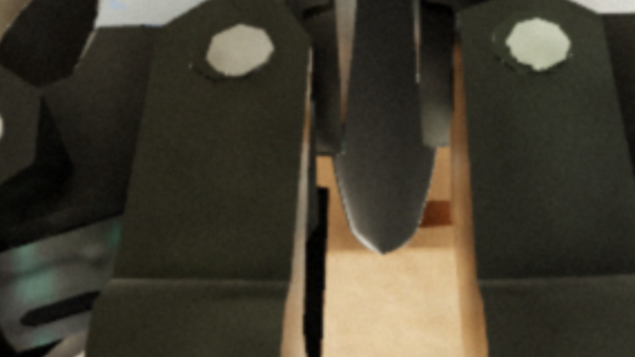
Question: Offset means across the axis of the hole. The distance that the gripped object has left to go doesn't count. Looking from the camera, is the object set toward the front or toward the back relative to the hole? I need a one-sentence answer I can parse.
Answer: It is set toward the front.
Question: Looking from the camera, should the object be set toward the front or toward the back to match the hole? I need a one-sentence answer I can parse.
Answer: It should be set toward the back.
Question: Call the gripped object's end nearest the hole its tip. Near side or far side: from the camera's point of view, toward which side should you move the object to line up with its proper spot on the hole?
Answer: Far side
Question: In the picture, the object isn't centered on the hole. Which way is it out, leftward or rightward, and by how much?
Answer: Leftward, 4.3 mm
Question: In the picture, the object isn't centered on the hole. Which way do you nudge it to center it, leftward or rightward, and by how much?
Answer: Rightward, 4.3 mm
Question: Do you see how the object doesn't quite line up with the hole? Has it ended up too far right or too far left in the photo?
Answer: It's ended up too far left.
